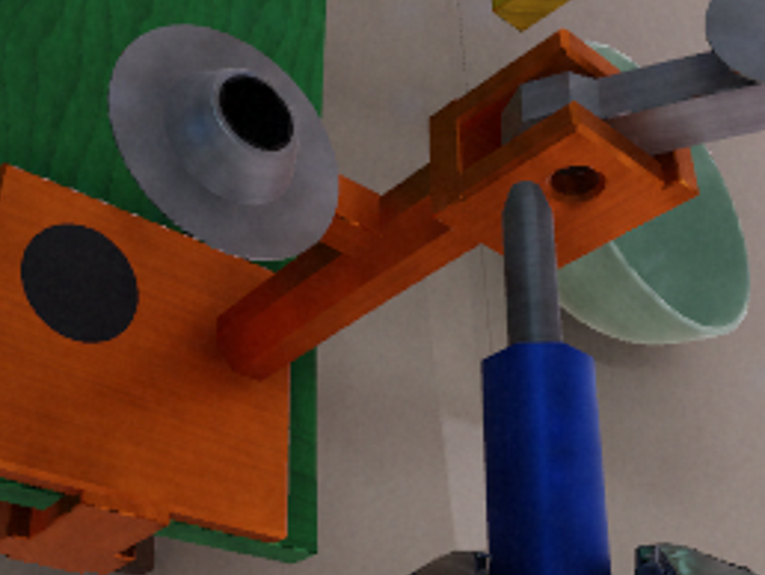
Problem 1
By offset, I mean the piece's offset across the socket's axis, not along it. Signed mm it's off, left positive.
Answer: 6.3 mm
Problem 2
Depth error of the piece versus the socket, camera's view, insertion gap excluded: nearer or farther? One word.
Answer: nearer
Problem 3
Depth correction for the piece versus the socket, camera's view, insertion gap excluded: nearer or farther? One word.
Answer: farther
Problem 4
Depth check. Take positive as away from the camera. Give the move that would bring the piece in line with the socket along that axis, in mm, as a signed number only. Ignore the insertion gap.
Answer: +9.3
